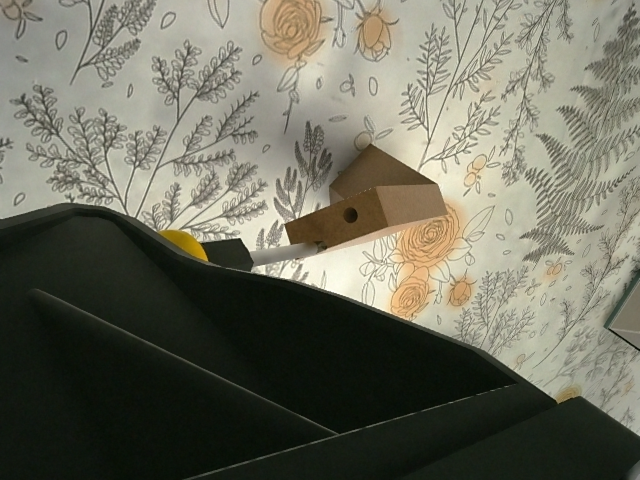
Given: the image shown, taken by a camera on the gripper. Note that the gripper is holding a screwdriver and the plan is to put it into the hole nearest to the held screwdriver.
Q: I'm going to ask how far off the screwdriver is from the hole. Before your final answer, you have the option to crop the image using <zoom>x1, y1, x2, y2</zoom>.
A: <zoom>240, 190, 360, 310</zoom>
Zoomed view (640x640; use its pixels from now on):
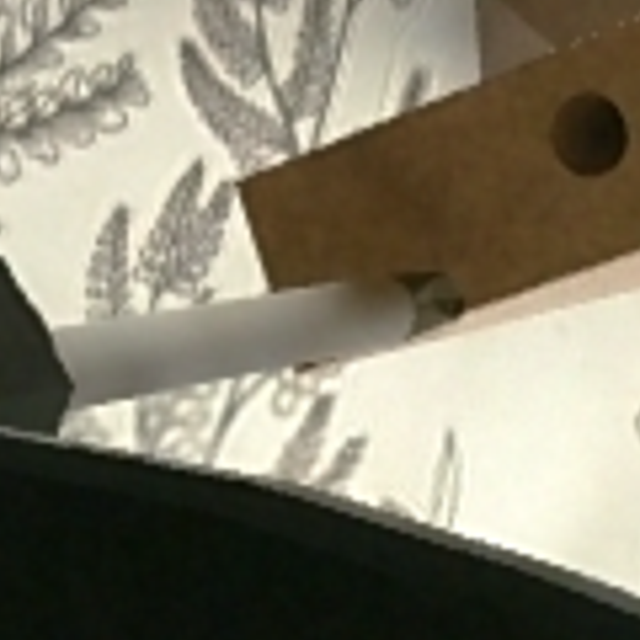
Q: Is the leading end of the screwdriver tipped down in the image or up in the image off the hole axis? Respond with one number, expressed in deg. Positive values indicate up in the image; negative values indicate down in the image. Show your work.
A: Leading end at [458, 297]
30 mm back along its center line: [165, 350]
If it were straight, that would be at [161, 365]
The difference has a component of 14.3 px up in the image
At about 20.2 px/mm, that's 14.3 / 20.2 = 0.7 mm
Its rear end leans asin(0.7 / 30) = 1° that way, so its leading end points down in the image
Answer: -1
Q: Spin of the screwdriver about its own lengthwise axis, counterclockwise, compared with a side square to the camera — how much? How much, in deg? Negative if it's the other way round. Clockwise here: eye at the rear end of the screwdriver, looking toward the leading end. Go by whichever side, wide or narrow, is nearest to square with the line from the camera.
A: 8
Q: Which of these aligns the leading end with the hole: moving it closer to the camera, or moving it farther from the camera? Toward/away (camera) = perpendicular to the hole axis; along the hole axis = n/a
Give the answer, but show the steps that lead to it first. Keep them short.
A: Leading end at [458, 297], hole at [588, 135]
Gap along the axis ≈ 3.2 mm
Pushed straight in, it lands at [485, 291]
Its miss has a component of 130.2 px farther from the camera
Scale that way ≈ 14.95 px/mm
Offset = 130.2 / 14.95 = 8.7 mm
Answer: Closer
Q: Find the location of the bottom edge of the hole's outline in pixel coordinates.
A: [596, 177]
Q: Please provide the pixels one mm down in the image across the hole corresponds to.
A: 17.2
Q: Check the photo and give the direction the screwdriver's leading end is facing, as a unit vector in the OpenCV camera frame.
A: [0.49, -0.08, 0.87]
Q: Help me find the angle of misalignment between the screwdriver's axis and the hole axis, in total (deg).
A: 2
